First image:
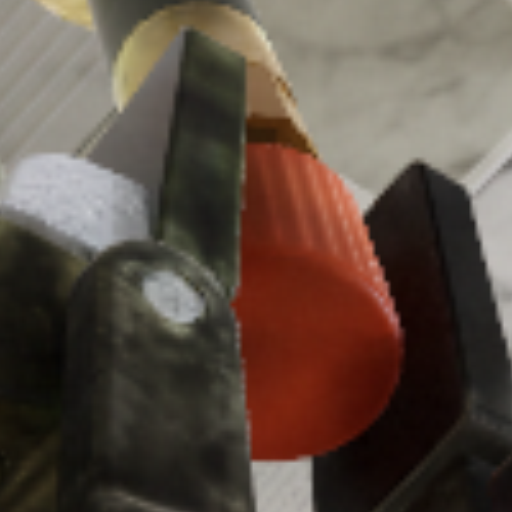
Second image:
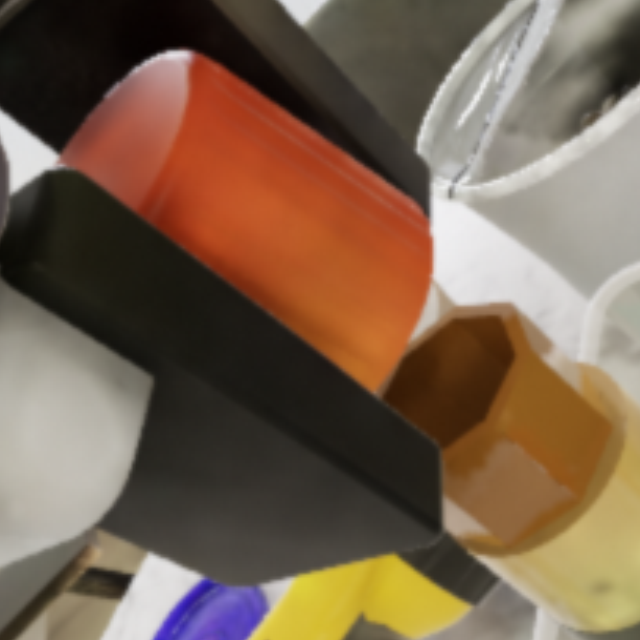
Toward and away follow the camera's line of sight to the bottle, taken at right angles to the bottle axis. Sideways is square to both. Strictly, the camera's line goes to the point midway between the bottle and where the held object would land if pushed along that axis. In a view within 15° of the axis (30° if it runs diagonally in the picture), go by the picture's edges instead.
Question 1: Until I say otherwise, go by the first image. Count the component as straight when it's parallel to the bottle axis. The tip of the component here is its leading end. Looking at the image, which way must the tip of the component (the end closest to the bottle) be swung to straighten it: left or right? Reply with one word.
left

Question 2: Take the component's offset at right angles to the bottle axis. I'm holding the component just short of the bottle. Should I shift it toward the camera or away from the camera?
I should shift it away from the camera.

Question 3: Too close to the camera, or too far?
Too close.

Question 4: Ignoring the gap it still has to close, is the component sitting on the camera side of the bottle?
Yes

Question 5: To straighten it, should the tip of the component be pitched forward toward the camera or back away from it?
The tip should be pitched forward toward the camera.

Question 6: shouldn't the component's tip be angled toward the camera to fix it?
yes

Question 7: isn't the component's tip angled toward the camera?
no
